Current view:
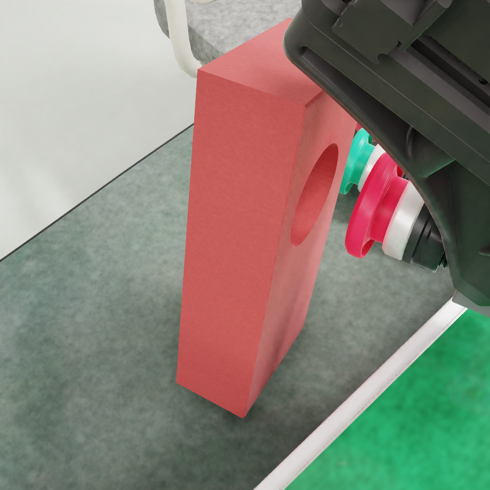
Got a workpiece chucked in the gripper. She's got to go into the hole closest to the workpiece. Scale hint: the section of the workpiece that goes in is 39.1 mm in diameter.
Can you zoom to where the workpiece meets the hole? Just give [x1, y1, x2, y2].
[240, 30, 470, 260]
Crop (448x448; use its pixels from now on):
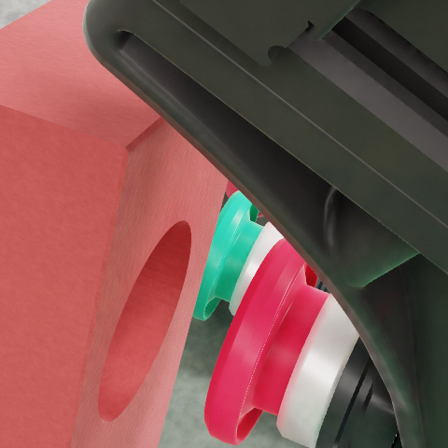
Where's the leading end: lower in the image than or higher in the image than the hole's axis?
Higher
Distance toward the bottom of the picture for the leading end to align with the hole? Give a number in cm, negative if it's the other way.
0.49
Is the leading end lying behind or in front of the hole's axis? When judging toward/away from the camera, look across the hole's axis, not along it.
In front
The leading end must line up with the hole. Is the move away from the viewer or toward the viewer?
Away
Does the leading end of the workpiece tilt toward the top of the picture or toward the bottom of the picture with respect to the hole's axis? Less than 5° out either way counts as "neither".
neither
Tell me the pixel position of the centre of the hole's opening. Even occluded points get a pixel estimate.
(146, 323)
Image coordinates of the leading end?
(238, 330)
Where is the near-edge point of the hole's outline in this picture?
(120, 315)
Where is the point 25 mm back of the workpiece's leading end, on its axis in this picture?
(372, 382)
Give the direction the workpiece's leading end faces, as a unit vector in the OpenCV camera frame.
[-0.87, -0.39, 0.31]
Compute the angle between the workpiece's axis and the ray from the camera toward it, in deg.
80.5°
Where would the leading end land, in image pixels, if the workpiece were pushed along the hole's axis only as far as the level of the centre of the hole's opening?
(152, 297)
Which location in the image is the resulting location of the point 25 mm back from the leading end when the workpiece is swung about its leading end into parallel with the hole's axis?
(373, 381)
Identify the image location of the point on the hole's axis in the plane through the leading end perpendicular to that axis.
(230, 356)
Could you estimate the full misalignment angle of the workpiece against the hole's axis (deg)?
0.7°
